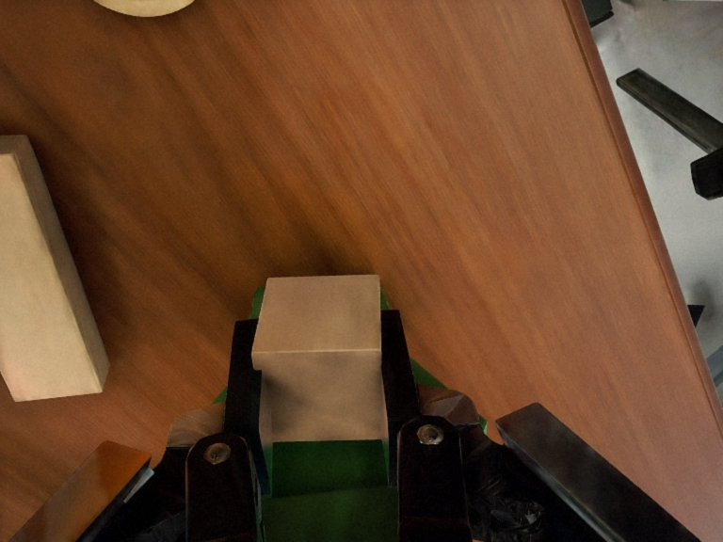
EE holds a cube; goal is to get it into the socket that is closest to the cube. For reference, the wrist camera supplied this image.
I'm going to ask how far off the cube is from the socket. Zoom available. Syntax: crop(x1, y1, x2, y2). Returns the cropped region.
crop(170, 230, 460, 520)
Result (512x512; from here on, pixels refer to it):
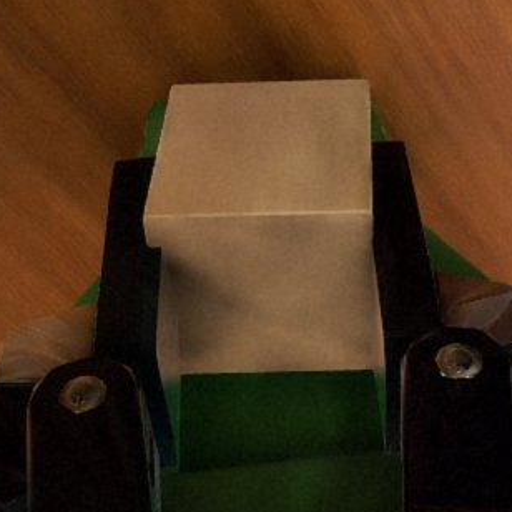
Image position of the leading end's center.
[278, 296]
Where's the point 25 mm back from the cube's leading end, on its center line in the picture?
[265, 162]
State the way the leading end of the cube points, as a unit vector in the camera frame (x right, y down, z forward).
[0.04, 0.83, 0.56]
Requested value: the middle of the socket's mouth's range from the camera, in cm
18.1 cm
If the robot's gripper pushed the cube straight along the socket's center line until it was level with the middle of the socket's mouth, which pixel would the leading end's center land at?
[283, 345]
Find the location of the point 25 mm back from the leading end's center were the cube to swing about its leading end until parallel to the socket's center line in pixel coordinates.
[263, 164]
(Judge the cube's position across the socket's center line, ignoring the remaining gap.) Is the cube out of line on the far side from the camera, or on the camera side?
On the far side from the camera, 3.8 mm.
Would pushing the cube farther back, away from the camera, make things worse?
Yes
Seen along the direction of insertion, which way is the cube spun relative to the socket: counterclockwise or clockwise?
It's spun clockwise.
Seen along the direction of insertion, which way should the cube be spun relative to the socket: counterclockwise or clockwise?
It should be spun counterclockwise.
